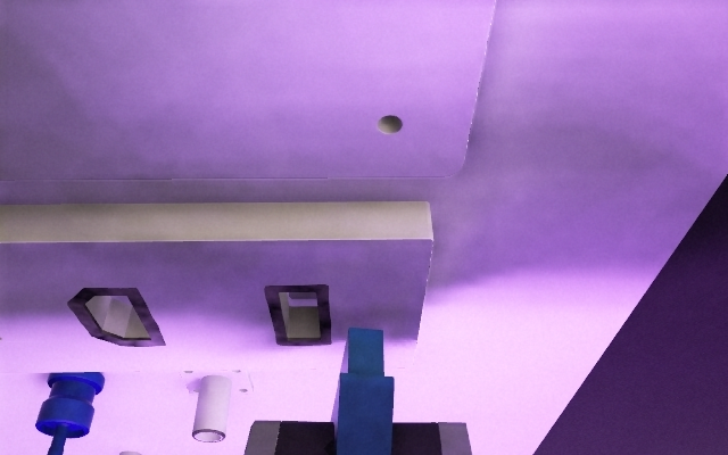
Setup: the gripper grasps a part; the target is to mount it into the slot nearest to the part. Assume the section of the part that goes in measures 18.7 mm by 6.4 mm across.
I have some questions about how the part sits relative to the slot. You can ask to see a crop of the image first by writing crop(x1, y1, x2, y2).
crop(230, 215, 470, 455)
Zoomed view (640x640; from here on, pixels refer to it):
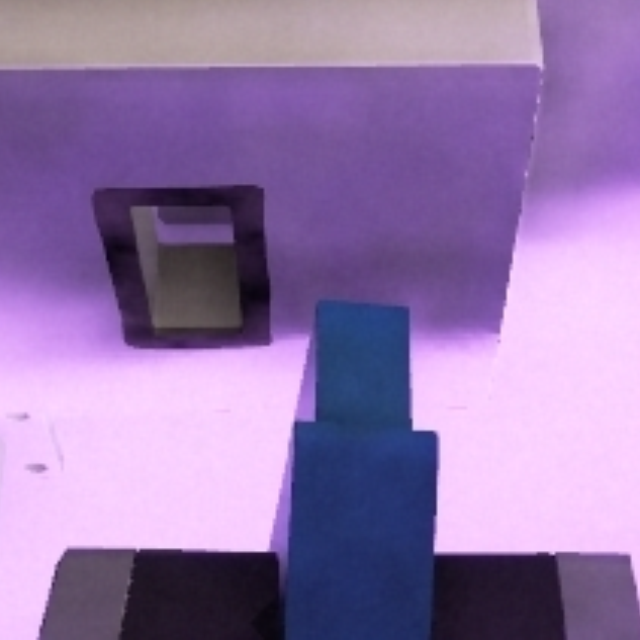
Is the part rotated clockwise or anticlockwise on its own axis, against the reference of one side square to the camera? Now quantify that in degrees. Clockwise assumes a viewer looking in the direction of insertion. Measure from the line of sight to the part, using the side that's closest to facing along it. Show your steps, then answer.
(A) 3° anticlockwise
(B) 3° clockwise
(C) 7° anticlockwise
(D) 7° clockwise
Across its leading end, its midline runs from (302, 376) to (388, 384)
Square to the camera, that would run from (301, 380) to (389, 380)
So it's rolled about 7° clockwise
So: D
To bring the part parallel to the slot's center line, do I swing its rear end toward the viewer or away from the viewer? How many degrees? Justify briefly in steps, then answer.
Leading end at (345, 380)
10 mm back along its center line: (344, 503)
If it were straight, that would be at (347, 513)
The difference has a component of 8.1 px toward the viewer
At about 5.72 px/mm, that's 8.1 / 5.72 = 1.4 mm
Its rear end leans asin(1.4 / 10) = 8° that way, so its leading end points away from the viewer
So: 8° away
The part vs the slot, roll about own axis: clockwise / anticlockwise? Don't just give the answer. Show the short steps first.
Across its leading end, its midline runs from (302, 376) to (388, 384)
Matched to the slot, that would run from (301, 380) to (389, 380)
So it's rolled about 8° clockwise
So: Clockwise
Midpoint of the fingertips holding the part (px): (348, 606)
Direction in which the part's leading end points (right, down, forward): [0.00, -0.69, 0.73]
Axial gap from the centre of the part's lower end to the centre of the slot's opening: 8.9 mm
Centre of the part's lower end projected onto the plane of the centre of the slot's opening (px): (344, 274)
